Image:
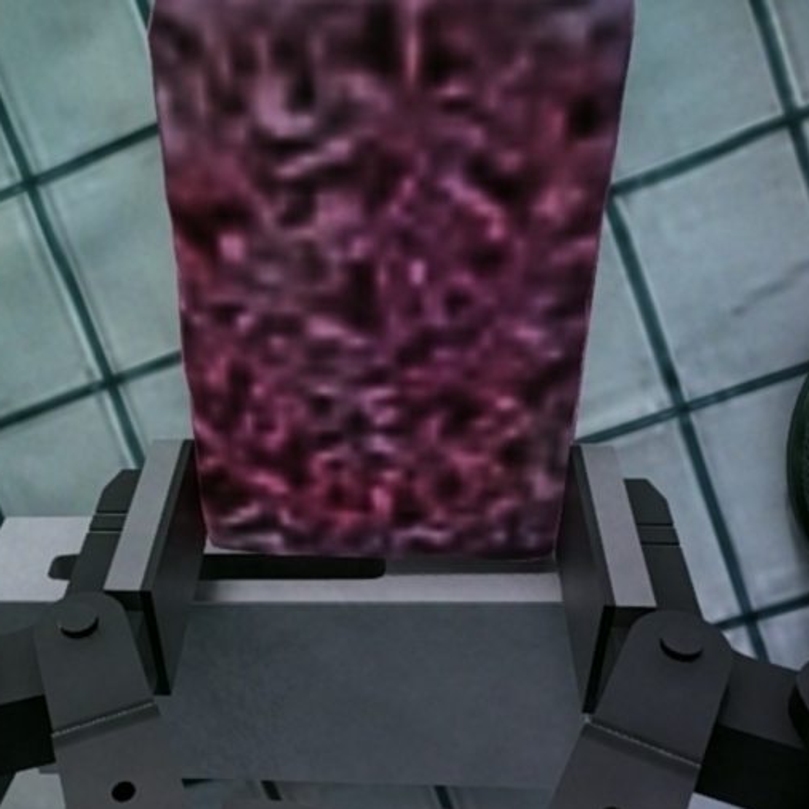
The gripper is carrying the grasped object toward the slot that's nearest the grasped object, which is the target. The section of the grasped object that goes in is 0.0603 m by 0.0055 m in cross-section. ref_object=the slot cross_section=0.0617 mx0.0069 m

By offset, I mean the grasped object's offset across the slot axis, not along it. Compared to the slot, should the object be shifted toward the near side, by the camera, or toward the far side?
Toward the far side, 6 mm.
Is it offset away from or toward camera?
Toward
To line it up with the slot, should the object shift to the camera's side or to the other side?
the other side
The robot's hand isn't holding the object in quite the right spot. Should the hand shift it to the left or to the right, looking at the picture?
It should shift it to the left.
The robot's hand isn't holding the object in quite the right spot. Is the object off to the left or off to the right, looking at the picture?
It's off to the right.
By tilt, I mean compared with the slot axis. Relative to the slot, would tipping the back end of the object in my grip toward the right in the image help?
No
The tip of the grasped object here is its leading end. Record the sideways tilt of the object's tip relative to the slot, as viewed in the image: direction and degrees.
Left, 4°
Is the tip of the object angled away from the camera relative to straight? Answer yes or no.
no
